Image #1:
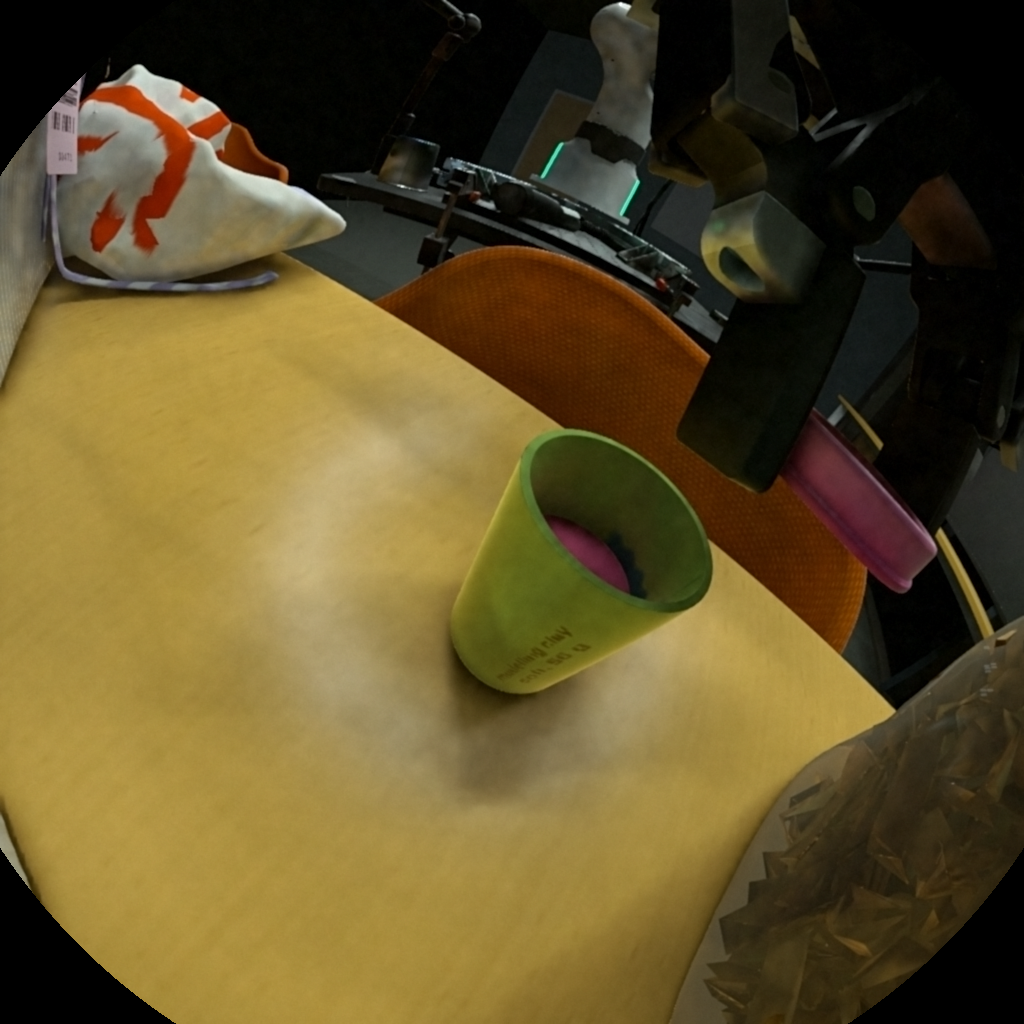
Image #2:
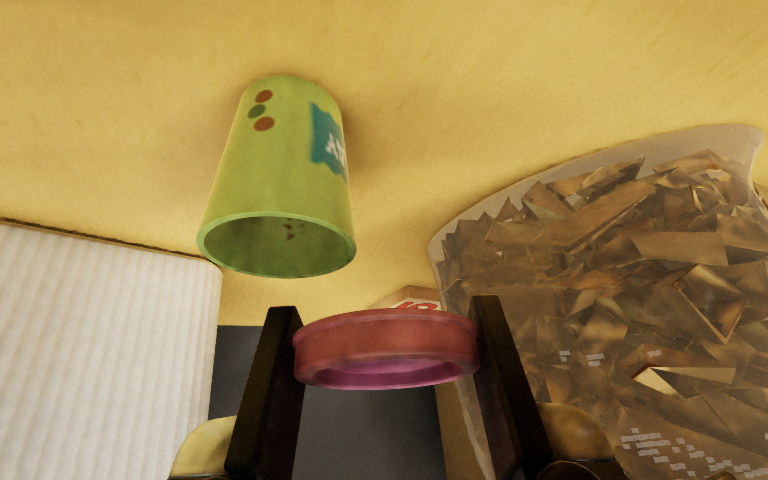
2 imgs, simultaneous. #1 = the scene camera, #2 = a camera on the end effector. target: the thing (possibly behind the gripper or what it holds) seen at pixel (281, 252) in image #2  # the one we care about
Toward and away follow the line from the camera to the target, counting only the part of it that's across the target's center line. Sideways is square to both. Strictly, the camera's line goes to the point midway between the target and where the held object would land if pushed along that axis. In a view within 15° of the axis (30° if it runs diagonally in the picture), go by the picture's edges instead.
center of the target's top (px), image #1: (627,508)
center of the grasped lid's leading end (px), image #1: (826,490)
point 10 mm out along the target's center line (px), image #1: (657,472)
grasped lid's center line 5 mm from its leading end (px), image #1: (842,471)
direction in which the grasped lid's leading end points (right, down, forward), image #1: [-0.40, 0.69, 0.61]
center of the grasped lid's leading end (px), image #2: (385,339)
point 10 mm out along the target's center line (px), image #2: (278,284)
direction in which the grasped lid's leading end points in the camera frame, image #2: [-0.05, -0.85, 0.52]
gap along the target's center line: 26.5 mm
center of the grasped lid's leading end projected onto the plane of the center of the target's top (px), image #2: (380,251)
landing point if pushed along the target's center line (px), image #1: (736,571)
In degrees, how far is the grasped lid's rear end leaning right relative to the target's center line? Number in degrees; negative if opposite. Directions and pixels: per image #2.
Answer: -1
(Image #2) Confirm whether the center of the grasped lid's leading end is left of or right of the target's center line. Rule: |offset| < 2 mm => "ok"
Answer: right
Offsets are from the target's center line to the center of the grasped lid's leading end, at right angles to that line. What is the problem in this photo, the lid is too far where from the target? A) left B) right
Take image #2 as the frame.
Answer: B
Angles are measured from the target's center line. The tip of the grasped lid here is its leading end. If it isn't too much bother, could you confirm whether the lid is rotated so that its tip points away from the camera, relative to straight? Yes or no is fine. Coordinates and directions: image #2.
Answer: Yes
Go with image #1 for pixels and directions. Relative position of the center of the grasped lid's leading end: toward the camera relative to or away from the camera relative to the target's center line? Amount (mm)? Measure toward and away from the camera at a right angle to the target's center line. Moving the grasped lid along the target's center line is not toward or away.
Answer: away, 16.2 mm
